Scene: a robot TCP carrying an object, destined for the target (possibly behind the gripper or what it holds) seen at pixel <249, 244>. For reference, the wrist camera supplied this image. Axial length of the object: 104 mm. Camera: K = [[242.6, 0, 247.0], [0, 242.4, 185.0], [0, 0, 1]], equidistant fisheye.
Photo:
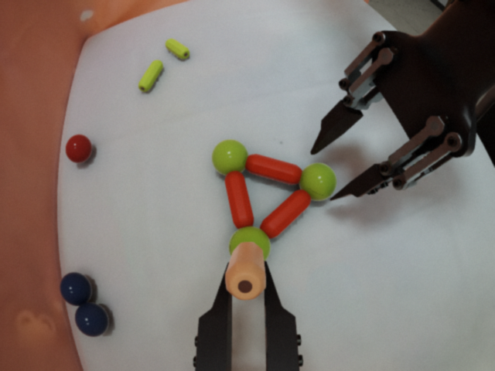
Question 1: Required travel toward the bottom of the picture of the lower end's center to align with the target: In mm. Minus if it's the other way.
-0.2
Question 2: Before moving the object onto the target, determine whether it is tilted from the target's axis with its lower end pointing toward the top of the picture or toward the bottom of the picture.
Up
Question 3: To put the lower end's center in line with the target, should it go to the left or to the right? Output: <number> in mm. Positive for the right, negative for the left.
-0.4
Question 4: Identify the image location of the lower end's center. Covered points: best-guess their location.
[249, 243]
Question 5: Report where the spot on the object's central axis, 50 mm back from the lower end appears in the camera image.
[246, 266]
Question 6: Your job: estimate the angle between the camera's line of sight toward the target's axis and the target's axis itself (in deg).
7.0°
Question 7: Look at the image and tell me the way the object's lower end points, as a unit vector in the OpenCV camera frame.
[0.03, 0.00, 1.00]
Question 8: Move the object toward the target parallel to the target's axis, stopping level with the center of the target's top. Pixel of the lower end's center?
[249, 244]
